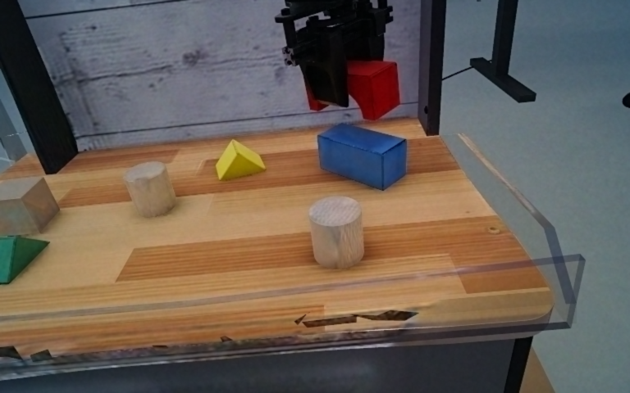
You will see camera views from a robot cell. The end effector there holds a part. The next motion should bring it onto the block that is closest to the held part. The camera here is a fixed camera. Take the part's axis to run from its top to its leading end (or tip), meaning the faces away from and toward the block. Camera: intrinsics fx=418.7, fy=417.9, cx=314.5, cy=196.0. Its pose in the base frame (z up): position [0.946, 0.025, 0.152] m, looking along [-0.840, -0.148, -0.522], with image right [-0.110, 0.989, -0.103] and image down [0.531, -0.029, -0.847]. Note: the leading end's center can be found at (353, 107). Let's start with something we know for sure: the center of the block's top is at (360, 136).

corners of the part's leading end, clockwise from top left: (309, 109), (335, 95), (401, 104), (375, 121)
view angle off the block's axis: 66 degrees
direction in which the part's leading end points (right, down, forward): [0.19, 0.83, 0.53]
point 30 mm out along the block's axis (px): (358, 96)
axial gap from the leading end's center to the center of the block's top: 19.4 mm
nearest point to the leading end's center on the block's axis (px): (359, 111)
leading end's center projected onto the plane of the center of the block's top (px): (354, 132)
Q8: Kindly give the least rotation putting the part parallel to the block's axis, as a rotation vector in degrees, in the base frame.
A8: [-5, -1, 0]
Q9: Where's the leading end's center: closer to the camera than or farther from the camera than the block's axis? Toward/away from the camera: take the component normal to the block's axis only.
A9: farther
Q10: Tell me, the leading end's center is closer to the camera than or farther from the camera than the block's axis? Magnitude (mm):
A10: farther, 8.5 mm
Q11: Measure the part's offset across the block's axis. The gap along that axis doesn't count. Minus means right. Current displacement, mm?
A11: 3.8 mm
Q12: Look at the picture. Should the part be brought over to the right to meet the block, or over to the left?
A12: right
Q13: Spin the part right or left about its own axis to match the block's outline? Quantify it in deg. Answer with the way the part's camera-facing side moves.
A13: 0 degrees
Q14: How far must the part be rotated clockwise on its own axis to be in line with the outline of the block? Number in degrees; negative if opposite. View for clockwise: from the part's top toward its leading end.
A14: 0
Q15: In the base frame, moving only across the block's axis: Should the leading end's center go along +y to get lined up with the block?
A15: yes
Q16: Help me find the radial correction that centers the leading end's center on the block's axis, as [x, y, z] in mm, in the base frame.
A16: [8.4, 4.2, 0.0]
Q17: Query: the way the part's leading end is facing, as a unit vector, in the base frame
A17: [-0.02, 0.08, -1.00]
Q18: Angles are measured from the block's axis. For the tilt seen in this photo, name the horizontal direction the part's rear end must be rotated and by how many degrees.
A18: Right, 5°
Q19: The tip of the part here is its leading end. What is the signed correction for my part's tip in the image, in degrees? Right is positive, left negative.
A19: -5°
